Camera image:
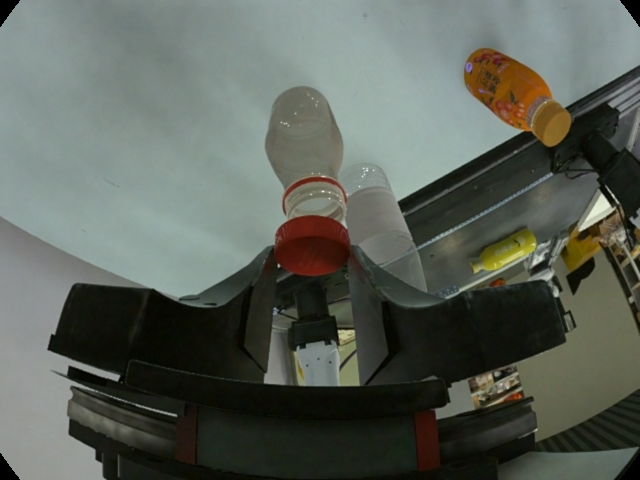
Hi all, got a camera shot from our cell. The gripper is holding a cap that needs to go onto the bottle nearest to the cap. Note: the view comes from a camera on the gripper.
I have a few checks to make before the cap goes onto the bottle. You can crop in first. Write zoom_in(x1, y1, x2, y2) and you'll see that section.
zoom_in(250, 180, 390, 320)
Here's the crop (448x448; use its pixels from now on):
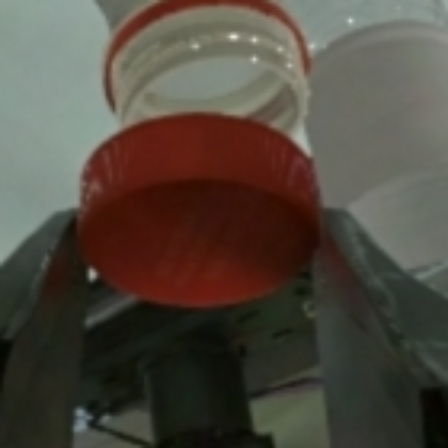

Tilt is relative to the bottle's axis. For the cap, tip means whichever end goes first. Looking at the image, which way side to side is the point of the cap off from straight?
Right

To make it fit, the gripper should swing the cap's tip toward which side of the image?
Left

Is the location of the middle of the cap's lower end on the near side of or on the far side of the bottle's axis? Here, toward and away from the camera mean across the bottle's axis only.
near side

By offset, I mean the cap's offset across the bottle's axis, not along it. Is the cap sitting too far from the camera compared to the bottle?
No
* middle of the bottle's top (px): [215, 122]
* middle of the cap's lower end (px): [198, 190]
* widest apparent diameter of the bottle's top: 185 px
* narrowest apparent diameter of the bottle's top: 119 px
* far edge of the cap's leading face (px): [210, 253]
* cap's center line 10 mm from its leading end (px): [199, 240]
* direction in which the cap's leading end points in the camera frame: [-0.03, -0.81, 0.59]
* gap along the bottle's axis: 17 mm
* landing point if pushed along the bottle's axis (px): [185, 113]
